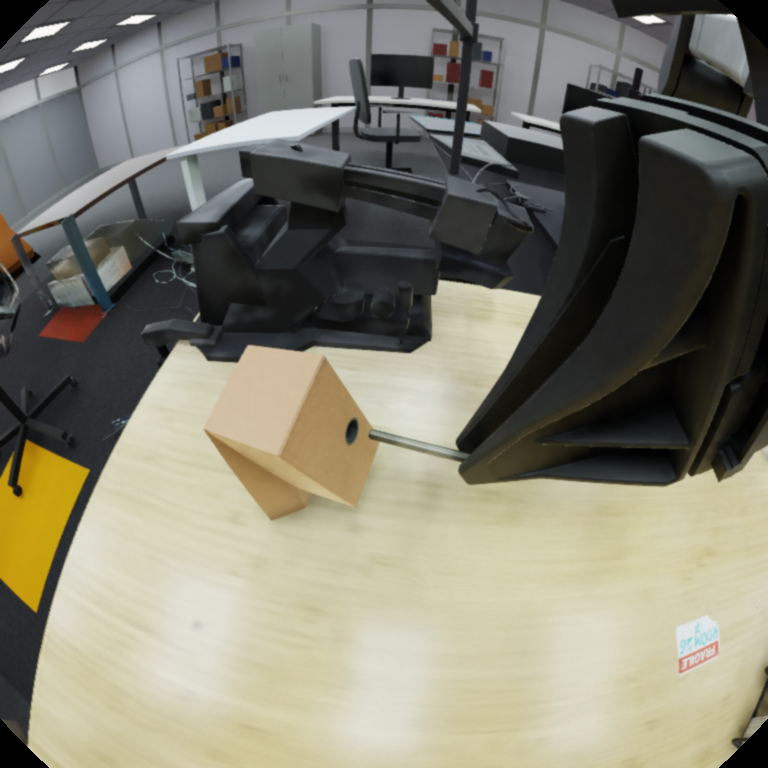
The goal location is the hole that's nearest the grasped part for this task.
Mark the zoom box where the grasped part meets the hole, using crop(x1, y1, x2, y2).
crop(330, 390, 460, 520)
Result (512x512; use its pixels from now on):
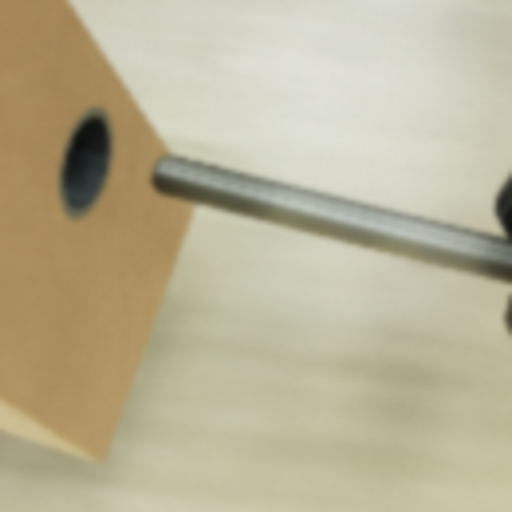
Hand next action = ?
Swing the grasped part's rear end 4° toward the viewer, pivoting on its leading end. Then guide it straight in.
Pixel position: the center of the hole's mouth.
(87, 163)
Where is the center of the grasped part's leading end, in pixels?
(157, 172)
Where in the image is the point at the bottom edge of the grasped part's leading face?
(152, 192)
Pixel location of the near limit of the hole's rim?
(66, 158)
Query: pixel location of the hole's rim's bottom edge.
(76, 210)
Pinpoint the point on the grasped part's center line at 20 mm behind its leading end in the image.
(342, 220)
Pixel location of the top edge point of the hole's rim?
(98, 115)
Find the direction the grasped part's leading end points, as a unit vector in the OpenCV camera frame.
[-0.93, -0.20, 0.32]
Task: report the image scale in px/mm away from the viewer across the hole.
4.1
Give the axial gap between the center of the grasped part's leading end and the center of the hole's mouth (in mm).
8.1 mm
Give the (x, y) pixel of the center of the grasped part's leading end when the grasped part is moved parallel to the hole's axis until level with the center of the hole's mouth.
(88, 156)
